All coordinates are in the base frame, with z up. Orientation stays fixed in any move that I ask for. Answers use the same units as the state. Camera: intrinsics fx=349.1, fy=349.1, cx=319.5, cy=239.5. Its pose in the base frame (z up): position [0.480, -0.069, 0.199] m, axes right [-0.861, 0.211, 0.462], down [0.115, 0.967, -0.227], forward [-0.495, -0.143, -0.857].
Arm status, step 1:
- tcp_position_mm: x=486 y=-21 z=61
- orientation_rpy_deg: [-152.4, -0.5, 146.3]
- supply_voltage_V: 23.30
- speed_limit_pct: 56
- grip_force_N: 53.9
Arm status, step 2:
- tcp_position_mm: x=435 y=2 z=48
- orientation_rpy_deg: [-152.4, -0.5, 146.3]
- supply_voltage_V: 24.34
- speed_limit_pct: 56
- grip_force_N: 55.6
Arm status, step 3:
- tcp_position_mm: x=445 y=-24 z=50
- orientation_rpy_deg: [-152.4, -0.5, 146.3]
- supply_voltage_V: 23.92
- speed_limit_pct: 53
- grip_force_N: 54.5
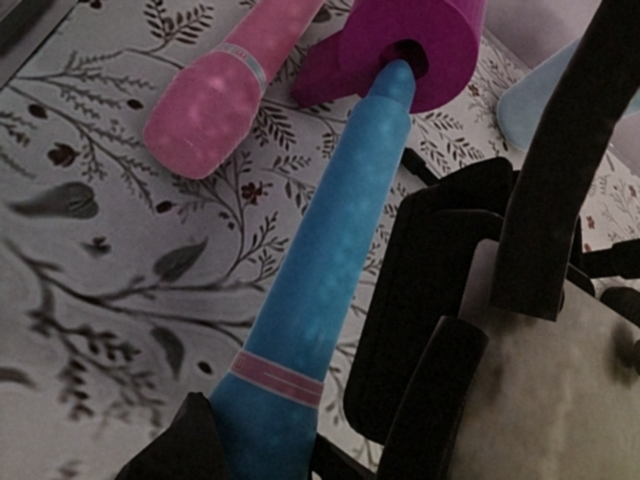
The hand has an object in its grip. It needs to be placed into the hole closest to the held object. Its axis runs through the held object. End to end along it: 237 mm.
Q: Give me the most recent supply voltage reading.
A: 23.92 V
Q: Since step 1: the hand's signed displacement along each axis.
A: x=-41 y=-3 z=-11
